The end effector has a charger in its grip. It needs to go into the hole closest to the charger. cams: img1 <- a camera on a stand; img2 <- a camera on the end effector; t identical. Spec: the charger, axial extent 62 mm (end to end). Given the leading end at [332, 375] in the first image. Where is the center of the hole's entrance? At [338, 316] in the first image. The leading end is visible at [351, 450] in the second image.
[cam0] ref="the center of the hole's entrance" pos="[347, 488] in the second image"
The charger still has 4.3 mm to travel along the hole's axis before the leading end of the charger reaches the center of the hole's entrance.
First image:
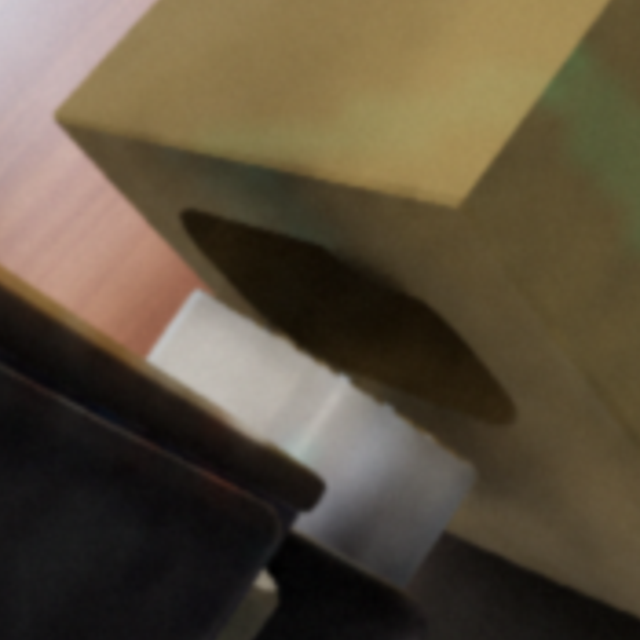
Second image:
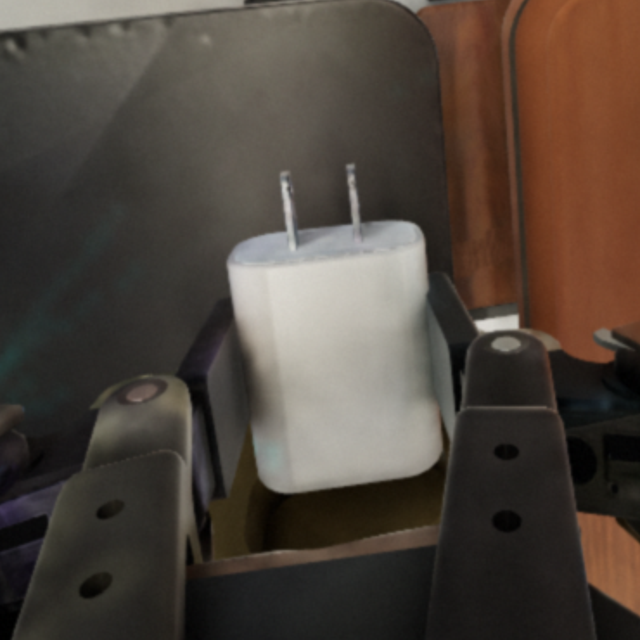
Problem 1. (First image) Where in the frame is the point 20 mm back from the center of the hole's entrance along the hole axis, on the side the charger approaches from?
[219, 471]
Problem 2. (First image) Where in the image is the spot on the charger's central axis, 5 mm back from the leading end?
[305, 415]
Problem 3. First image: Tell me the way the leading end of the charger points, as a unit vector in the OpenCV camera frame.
[0.55, -0.80, 0.23]
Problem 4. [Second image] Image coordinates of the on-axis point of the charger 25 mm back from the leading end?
[338, 342]
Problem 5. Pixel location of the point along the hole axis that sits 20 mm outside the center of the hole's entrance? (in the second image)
[325, 412]
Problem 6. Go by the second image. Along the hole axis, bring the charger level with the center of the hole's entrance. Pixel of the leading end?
[355, 465]
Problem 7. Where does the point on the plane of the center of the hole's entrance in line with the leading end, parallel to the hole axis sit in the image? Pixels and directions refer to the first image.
[355, 344]
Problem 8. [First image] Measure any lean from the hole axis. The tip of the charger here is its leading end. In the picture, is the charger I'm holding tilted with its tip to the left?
Yes
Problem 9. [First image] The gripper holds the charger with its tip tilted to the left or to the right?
The tip is tilted to the left.
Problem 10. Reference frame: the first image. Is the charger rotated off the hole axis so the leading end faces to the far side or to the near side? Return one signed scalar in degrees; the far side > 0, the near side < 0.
-11
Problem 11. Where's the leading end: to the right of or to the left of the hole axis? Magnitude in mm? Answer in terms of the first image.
3.2 mm right
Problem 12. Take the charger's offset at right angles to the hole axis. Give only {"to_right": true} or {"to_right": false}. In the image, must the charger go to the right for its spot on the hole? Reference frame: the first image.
{"to_right": false}
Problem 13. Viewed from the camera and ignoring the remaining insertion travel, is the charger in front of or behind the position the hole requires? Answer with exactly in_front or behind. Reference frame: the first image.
behind
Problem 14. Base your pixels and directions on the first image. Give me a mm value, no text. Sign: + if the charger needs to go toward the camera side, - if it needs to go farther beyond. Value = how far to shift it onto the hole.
5.0
